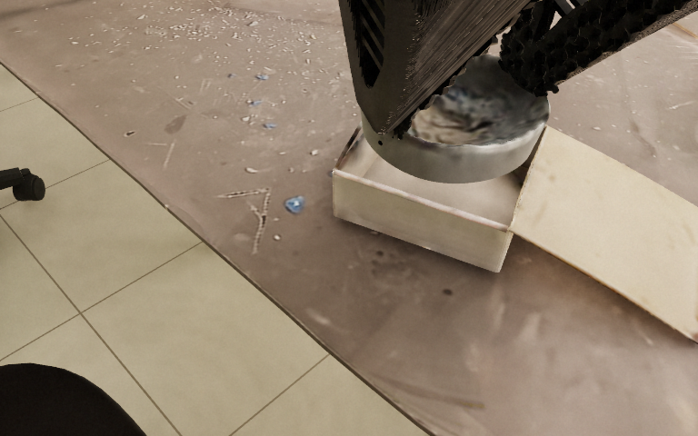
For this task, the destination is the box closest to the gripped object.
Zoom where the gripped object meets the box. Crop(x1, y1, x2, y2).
crop(250, 0, 580, 330)
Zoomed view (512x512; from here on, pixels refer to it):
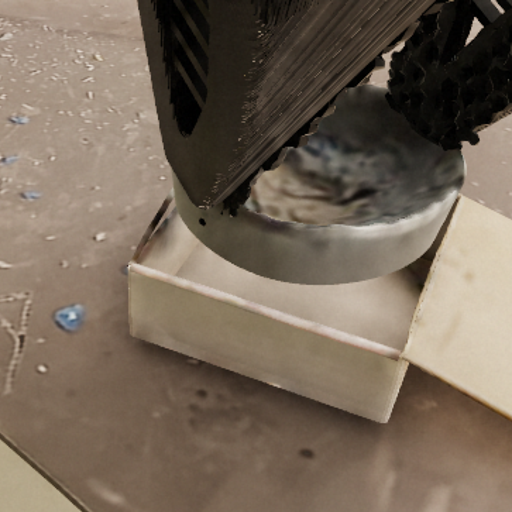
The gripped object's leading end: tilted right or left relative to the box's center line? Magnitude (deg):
Left, 1°
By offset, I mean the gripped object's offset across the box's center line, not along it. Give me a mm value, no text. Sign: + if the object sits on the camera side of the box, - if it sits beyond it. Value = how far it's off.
3.7
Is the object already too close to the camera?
Yes
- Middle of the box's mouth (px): (305, 230)
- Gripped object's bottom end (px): (304, 206)
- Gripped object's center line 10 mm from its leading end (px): (312, 160)
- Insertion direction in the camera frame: [-0.01, 0.72, 0.70]
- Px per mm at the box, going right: 5.1
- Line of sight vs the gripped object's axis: 55°
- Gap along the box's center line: 8.3 mm
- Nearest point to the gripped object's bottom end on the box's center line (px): (310, 195)
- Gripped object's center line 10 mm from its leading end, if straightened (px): (311, 160)
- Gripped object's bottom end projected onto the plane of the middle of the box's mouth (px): (298, 241)
